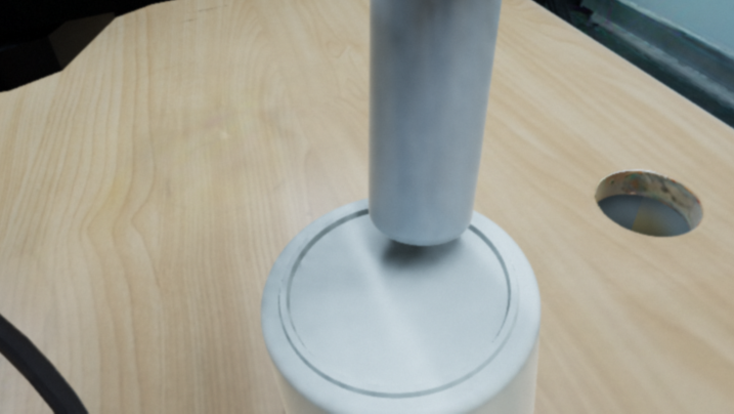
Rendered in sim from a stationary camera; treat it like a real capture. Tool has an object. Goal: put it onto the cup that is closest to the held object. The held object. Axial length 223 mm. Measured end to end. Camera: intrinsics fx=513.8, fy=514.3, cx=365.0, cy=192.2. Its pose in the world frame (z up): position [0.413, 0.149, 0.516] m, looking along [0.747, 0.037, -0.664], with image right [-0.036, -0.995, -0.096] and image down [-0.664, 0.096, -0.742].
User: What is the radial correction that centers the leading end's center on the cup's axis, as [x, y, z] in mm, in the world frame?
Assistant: [-11.2, 7.0, 0.0]
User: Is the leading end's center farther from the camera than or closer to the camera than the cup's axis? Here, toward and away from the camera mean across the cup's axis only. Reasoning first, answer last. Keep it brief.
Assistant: Leading end at (419, 216), cup at (396, 284)
Gap along the axis ≈ 10.7 mm
Pushed straight on, it lands at (420, 246)
Its miss has a component of 36.8 px farther from the camera
Scale that way ≈ 3.19 px/mm
Offset = 36.8 / 3.19 = 11.5 mm
Answer: Farther
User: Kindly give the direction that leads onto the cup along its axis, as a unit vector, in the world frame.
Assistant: [0.00, 0.00, -1.00]
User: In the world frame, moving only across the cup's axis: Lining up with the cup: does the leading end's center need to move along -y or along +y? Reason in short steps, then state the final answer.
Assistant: Move right ≈ -6.4 mm, along [-0.05, -1.00, 0.00]
Move farther from the camera ≈ -11.5 mm, along [1.00, -0.05, 0.00]
y: -6.4 × -1.0 + -11.5 × -0.05 = 7.0 mm
Answer: +y
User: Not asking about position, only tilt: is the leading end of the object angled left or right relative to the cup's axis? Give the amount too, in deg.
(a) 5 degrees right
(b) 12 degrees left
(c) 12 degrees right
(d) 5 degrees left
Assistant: d
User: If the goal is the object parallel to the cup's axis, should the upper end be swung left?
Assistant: Yes
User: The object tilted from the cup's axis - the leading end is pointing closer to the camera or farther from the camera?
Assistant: Closer
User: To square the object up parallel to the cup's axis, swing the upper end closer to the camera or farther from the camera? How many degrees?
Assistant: Closer, 9 degrees
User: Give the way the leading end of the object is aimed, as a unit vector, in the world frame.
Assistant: [-0.15, 0.10, -0.98]
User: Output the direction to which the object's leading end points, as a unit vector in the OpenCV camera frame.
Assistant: [0.00, 0.84, 0.54]
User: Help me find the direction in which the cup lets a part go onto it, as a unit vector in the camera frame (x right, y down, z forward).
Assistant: [0.10, 0.74, 0.66]
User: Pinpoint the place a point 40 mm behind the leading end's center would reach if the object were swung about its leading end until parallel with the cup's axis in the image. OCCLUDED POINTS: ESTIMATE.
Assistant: (413, 62)
